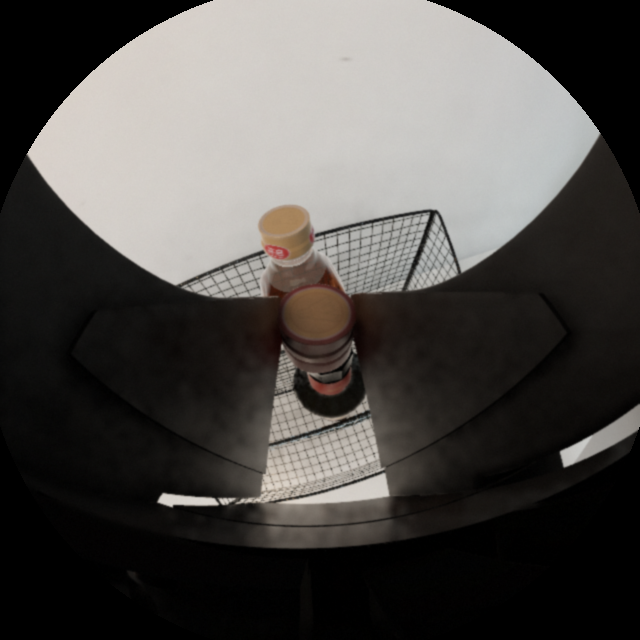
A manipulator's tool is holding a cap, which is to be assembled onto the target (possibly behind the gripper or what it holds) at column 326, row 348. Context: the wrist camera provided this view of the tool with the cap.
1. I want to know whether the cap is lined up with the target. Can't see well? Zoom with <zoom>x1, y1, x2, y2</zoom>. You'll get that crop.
<zoom>250, 300, 360, 410</zoom>
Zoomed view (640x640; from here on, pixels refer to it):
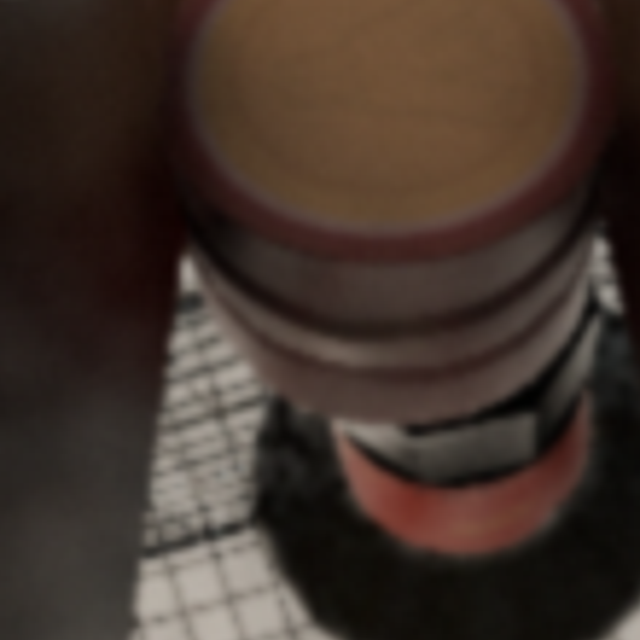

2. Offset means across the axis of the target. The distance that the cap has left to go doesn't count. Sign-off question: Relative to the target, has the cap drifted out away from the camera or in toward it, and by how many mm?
Out away from the camera, 1.0 mm

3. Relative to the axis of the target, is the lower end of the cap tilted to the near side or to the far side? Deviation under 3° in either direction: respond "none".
near side

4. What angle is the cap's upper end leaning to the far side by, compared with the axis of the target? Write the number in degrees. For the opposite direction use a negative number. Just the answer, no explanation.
11

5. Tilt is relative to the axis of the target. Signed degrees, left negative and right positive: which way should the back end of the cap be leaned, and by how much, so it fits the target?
-5°

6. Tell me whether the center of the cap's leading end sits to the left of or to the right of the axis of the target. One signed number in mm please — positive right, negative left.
-3.4

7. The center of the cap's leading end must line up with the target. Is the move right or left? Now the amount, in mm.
right, 3.4 mm
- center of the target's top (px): [442, 283]
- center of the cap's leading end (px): [395, 258]
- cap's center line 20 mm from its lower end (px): [386, 104]
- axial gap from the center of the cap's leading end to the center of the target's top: 5.3 mm
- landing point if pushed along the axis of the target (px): [400, 280]
